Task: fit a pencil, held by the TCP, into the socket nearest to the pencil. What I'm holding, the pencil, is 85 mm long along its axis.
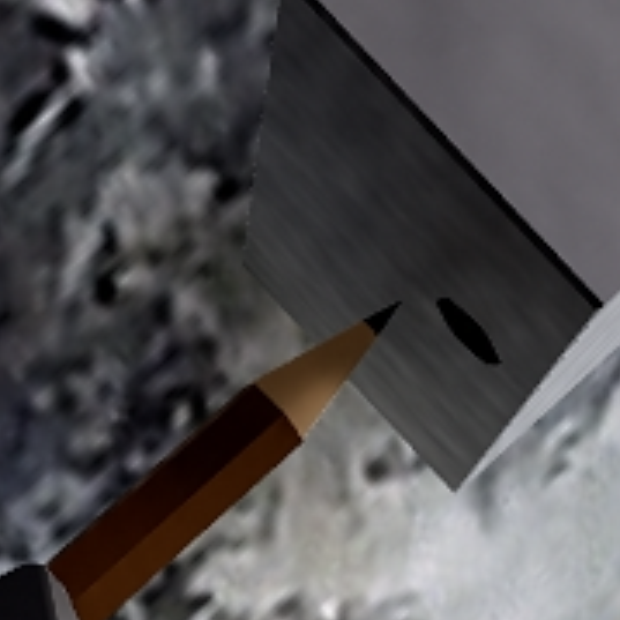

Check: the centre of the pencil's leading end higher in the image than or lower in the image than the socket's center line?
higher
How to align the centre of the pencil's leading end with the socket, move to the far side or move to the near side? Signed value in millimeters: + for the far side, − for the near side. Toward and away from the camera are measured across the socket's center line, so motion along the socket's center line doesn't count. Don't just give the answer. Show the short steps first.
Leading end at [402, 299], socket at [468, 332]
Gap along the axis ≈ 1.7 mm
Pushed straight in, it lands at [416, 287]
Its miss has a component of 8.6 px to the far side
Scale that way ≈ 3.11 px/mm
Offset = 8.6 / 3.11 = 2.8 mm
Answer: -2.8
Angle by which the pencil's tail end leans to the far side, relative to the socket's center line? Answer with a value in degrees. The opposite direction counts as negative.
0
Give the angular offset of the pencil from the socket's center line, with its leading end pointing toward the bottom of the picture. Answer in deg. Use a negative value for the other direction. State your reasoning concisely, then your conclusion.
Leading end at [402, 299]
30 mm back along its center line: [143, 530]
If it were straight, that would be at [142, 528]
The difference has a component of 2.2 px toward the bottom of the picture
At about 11.95 px/mm, that's 2.2 / 11.95 = 0.2 mm
Its tail end leans asin(0.2 / 30) = 0° that way
Answer: 0
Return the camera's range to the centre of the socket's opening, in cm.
18.7 cm
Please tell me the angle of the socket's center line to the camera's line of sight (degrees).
74°
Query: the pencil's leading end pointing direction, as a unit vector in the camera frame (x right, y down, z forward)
[0.73, -0.66, 0.19]
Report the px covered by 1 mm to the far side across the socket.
3.2
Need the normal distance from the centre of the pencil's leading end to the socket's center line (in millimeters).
6.4 mm
